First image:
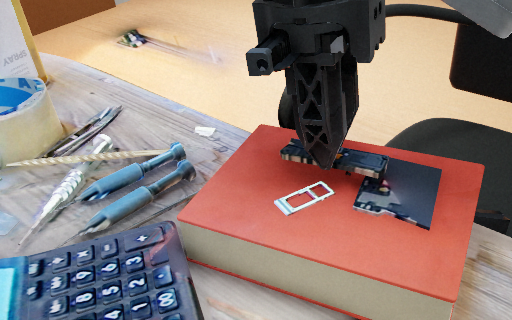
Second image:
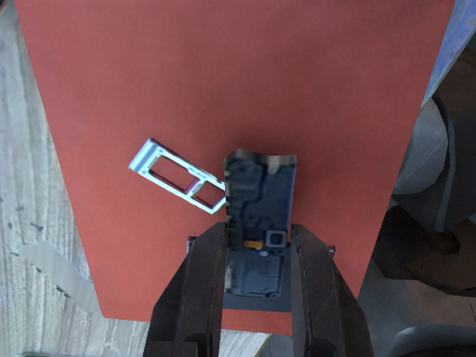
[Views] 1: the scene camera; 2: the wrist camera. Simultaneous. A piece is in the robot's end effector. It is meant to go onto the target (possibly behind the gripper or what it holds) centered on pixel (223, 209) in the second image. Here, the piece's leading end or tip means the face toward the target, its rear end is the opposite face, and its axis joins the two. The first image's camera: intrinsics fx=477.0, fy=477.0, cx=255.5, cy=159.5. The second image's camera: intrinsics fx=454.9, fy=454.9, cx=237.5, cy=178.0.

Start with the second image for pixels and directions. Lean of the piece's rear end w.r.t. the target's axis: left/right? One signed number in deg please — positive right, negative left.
1
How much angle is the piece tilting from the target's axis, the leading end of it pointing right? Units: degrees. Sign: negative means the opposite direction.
-1
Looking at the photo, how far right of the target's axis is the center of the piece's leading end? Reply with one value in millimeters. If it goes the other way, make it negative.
12
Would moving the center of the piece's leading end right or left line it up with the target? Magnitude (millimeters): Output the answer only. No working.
12 mm left
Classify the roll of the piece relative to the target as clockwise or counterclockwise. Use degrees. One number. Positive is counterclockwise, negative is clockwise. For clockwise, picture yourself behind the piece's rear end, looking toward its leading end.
1
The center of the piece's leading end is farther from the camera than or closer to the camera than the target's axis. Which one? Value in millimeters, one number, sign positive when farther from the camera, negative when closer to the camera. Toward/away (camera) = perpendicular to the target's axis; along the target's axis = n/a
-6
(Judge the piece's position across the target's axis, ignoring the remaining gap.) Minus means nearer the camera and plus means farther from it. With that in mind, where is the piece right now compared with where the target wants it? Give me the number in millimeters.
-6 mm
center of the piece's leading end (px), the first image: [332, 159]
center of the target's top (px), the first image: [334, 190]
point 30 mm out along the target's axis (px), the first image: [335, 150]
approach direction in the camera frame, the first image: [0.08, 0.81, 0.58]
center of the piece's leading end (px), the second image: [255, 230]
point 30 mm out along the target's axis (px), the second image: [214, 275]
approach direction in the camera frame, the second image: [0.08, -0.64, 0.76]
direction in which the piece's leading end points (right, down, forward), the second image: [0.05, -0.64, 0.76]
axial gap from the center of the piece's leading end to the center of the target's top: 14 mm
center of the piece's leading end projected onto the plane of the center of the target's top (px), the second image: [257, 201]
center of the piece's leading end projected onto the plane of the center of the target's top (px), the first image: [332, 177]
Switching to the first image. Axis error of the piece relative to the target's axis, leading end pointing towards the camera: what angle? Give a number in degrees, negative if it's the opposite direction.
1
